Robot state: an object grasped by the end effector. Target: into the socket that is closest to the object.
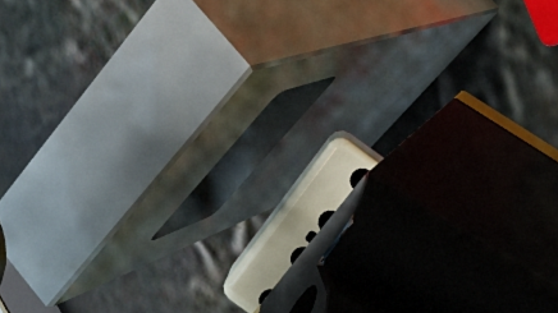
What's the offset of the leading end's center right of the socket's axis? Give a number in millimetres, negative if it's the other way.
-0.5
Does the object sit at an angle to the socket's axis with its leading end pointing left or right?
Left
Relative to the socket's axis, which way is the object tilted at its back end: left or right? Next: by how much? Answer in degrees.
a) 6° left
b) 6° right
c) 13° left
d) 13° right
d
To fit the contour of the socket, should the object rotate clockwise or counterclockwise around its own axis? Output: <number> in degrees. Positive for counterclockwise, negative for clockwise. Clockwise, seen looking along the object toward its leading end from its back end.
22
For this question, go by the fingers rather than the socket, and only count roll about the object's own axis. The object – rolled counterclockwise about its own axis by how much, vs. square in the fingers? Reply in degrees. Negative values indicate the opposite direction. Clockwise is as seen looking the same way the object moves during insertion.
-22
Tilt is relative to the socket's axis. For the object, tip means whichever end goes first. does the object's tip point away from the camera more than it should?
no
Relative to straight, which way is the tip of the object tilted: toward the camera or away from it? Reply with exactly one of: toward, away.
toward
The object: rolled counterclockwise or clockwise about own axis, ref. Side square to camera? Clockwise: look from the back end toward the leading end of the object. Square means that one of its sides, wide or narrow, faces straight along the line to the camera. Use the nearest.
Counterclockwise
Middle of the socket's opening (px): (243, 158)
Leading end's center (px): (279, 204)
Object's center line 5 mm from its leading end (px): (306, 224)
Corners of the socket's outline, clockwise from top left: (278, 91), (338, 75), (214, 214), (147, 243)
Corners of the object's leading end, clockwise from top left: (337, 124), (337, 132), (217, 291), (226, 272)
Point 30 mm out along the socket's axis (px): (374, 309)
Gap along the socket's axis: 9.0 mm
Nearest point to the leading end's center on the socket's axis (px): (282, 202)
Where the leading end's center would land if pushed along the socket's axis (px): (241, 160)
